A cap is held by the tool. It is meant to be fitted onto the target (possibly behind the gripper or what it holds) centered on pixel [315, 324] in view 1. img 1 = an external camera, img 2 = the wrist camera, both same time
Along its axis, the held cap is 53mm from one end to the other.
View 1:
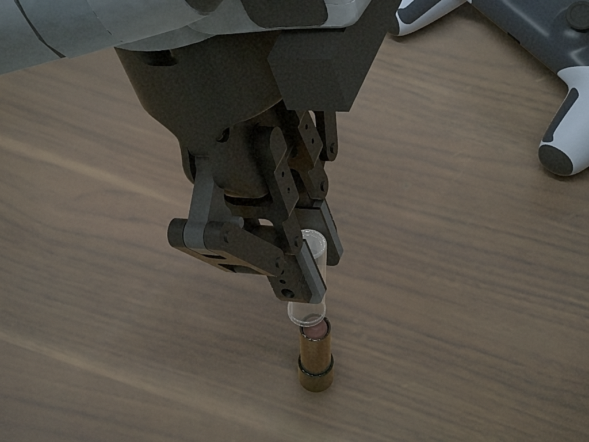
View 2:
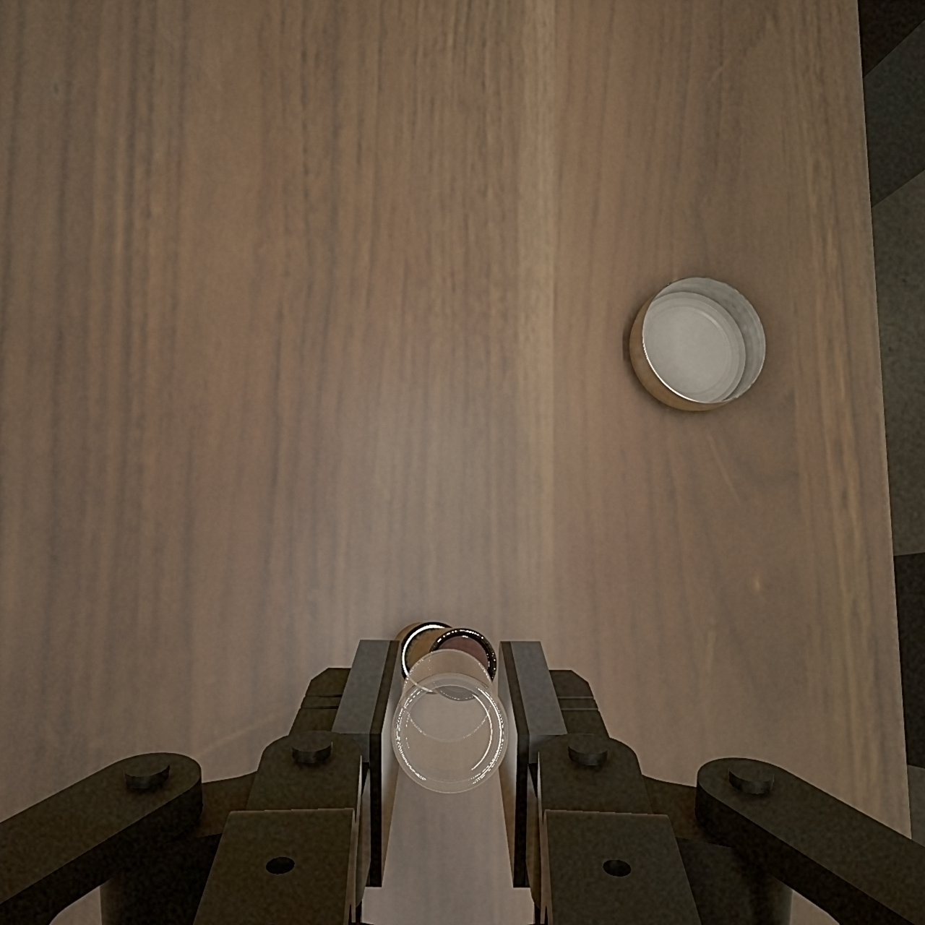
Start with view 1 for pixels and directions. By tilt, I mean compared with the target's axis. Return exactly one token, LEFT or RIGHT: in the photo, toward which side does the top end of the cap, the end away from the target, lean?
RIGHT
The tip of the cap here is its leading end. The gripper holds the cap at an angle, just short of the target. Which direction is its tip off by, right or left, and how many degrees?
Left, 2 degrees
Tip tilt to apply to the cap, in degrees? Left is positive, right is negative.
-2°
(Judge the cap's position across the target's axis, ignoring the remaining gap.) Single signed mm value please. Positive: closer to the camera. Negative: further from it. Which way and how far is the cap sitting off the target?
-6
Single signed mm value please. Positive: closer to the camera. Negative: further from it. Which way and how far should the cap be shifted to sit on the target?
6
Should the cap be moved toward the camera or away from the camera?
toward the camera
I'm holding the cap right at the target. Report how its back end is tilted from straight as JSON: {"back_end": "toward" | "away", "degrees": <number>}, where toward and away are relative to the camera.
{"back_end": "away", "degrees": 9}
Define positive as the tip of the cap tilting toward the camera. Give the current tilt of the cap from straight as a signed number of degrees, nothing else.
9
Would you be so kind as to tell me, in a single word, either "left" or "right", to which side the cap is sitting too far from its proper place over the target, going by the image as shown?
left
